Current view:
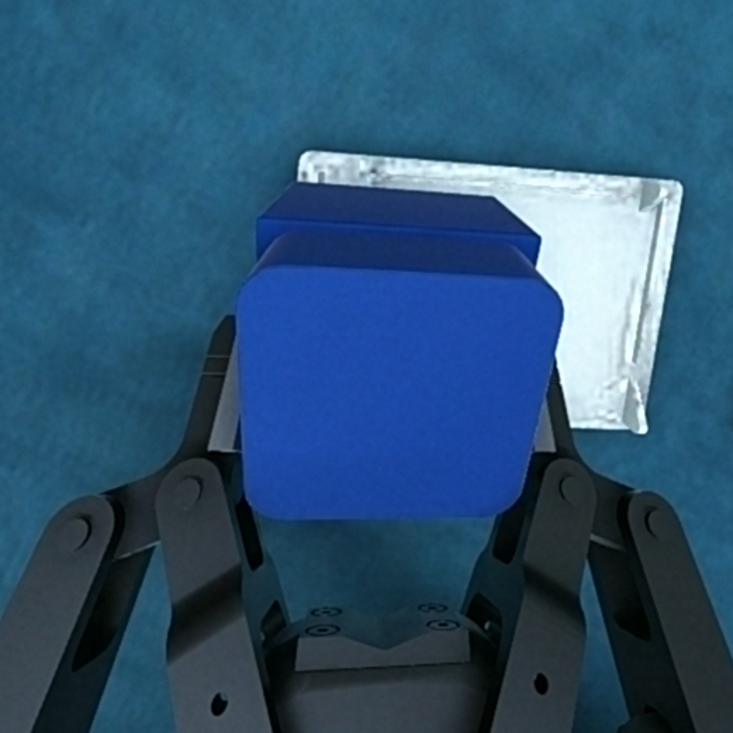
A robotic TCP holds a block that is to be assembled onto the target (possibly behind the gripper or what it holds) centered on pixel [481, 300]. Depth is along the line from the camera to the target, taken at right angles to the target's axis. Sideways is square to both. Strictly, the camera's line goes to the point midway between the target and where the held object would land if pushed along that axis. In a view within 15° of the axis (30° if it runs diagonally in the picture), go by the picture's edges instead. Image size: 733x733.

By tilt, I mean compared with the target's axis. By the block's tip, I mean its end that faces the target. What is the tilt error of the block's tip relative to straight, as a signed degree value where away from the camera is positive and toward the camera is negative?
-10°
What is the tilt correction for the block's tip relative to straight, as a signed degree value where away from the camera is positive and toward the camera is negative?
+10°
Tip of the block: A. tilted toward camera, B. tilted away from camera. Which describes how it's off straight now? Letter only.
A
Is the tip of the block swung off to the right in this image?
Yes.
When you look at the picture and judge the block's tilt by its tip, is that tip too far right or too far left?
The tip is too far right.
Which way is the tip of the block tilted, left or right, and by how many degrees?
Right, 5 degrees
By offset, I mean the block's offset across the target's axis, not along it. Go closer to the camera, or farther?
Farther.
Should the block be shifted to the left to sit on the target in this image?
No
